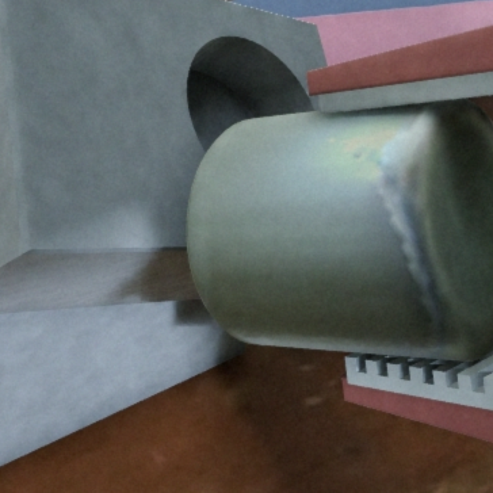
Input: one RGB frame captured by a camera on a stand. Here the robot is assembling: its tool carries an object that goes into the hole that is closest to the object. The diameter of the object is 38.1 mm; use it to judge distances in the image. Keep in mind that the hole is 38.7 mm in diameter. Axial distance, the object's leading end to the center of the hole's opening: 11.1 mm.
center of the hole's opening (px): x=259, y=118
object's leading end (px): x=256, y=228
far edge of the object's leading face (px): x=314, y=192
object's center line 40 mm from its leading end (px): x=470, y=224
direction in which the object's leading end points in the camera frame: [-0.80, 0.13, 0.59]
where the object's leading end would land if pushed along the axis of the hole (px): x=215, y=247

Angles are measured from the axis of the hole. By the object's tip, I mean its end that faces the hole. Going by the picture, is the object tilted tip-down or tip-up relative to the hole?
tip-up

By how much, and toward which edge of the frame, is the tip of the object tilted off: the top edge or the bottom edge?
18° toward the top edge

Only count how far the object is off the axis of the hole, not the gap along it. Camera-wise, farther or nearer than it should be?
Nearer
